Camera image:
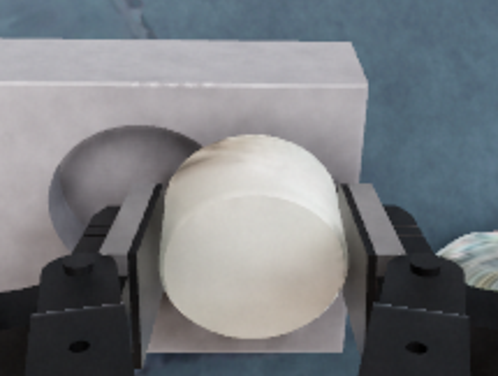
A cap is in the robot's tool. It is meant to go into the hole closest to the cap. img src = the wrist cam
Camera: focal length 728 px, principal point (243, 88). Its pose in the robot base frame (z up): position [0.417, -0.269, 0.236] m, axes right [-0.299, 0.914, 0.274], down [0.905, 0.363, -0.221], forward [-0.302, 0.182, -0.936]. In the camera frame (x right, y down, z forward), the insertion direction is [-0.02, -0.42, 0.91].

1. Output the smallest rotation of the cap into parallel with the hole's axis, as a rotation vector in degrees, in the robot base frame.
[1, -1, 0]
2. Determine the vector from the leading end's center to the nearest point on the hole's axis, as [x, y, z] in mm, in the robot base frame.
[8.3, -21.9, -7.1]
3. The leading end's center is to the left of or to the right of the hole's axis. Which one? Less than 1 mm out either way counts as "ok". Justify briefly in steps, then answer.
Leading end at (251, 210), hole at (142, 208)
Gap along the axis ≈ 3.0 mm
Pushed straight in, it lands at (250, 203)
Its miss has a component of 107.5 px to the right
Scale that way ≈ 4.43 px/mm
Offset = 107.5 / 4.43 = 24.3 mm
Answer: right
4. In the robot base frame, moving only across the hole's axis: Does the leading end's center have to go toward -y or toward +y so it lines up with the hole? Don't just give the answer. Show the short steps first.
Move to the right ≈ -24.2 mm, along [-0.25, 0.95, 0.21]
Move away from the viewer ≈ 3.3 mm, along [0.72, 0.32, -0.61]
y: -24.2 × 0.95 + 3.3 × 0.32 = -21.9 mm
Answer: -y
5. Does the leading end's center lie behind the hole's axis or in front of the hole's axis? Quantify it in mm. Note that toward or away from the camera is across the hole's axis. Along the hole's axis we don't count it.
in front, 3.3 mm
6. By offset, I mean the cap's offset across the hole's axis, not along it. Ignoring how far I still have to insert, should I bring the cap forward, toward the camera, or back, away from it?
I should bring it back.
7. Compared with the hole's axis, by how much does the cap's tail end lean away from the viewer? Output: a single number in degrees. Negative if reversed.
+1
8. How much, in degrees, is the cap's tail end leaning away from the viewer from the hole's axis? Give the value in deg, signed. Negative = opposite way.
+1
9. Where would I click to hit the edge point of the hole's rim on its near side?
(145, 125)
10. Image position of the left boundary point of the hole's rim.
(48, 201)
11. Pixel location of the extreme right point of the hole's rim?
(235, 214)
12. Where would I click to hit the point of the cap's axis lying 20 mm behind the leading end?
(254, 270)
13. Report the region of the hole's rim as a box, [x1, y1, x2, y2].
[48, 125, 236, 282]
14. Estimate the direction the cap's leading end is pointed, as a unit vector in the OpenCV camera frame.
[-0.02, -0.44, 0.90]
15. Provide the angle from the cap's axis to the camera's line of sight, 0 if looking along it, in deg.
36 deg
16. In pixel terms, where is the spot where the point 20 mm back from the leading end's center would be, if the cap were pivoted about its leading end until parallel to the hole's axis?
(253, 268)
